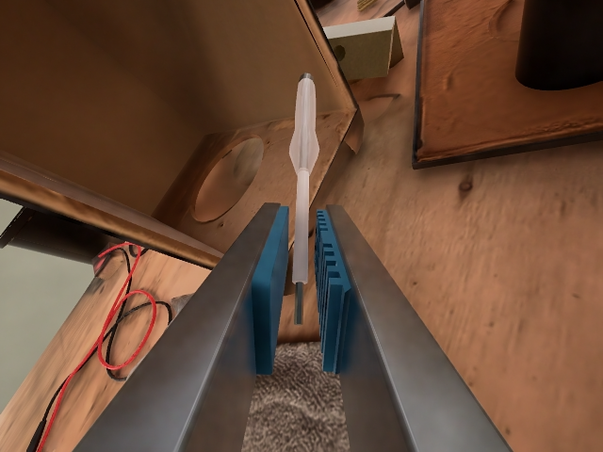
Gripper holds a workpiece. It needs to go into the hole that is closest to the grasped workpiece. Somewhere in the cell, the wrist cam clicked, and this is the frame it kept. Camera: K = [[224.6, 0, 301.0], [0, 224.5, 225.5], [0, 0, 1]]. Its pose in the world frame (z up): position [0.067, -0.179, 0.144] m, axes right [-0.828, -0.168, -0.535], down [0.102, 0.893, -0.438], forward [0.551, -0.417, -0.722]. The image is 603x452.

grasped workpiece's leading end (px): (306, 80)
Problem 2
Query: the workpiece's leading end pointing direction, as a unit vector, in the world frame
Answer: [0.18, -0.98, -0.02]
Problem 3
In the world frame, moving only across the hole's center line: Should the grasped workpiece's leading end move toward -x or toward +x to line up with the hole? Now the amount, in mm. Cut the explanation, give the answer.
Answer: +x, 1.8 mm
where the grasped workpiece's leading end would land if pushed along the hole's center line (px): (336, 39)
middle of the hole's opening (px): (338, 53)
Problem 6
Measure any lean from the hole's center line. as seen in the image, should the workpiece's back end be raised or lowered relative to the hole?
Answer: it should be raised.
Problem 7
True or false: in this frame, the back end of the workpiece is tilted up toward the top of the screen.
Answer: False
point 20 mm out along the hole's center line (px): (333, 61)
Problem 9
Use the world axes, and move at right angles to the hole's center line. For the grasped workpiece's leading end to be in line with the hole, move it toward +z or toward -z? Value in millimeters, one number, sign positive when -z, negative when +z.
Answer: 9.5
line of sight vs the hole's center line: 18 deg
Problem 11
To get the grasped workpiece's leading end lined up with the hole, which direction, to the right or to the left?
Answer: right
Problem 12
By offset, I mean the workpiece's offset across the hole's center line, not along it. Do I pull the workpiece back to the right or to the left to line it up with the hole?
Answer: right
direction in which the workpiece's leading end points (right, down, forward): [0.03, -0.85, 0.53]
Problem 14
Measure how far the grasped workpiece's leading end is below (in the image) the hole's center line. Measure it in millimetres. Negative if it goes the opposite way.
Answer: -9.4
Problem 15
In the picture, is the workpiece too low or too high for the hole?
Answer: It's too high in the picture.
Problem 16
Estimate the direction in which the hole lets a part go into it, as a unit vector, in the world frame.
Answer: [0.00, -0.97, -0.24]
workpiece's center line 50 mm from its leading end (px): (304, 133)
